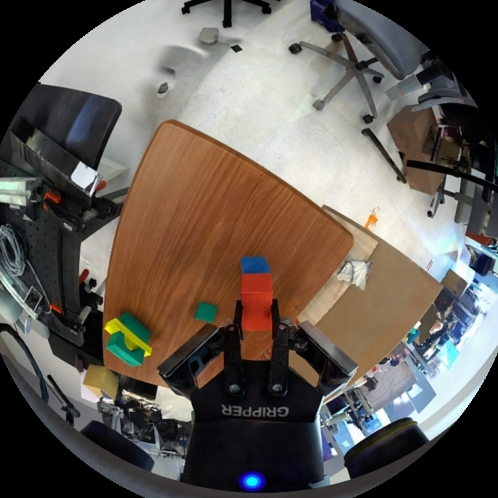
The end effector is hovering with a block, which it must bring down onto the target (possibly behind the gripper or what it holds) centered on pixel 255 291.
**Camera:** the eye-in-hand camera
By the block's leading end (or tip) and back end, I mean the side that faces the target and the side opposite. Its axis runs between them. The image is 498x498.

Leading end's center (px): (257, 294)
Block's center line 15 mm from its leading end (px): (257, 303)
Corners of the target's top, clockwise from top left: (244, 269), (270, 268), (265, 308), (242, 310)
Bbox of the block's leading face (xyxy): [241, 272, 270, 311]
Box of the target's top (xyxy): [242, 268, 270, 310]
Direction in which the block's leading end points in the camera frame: [0.03, -0.50, 0.86]
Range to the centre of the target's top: 21.6 cm
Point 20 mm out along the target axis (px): (259, 302)
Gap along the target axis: 7.4 mm
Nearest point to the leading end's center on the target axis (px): (257, 295)
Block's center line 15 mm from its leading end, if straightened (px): (260, 302)
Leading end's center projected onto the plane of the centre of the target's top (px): (255, 290)
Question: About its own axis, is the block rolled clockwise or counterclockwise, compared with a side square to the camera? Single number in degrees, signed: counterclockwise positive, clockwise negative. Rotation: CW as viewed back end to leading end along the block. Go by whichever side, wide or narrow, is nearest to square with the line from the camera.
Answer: 1.3
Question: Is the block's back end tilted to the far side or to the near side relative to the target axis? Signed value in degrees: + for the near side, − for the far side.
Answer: -1.2
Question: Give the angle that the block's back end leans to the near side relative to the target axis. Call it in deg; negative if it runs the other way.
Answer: -1.2
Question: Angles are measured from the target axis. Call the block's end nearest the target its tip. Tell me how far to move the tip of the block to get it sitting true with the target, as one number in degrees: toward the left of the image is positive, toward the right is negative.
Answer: 12.7°
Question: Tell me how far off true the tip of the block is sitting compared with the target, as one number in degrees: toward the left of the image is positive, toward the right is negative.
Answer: -12.7°
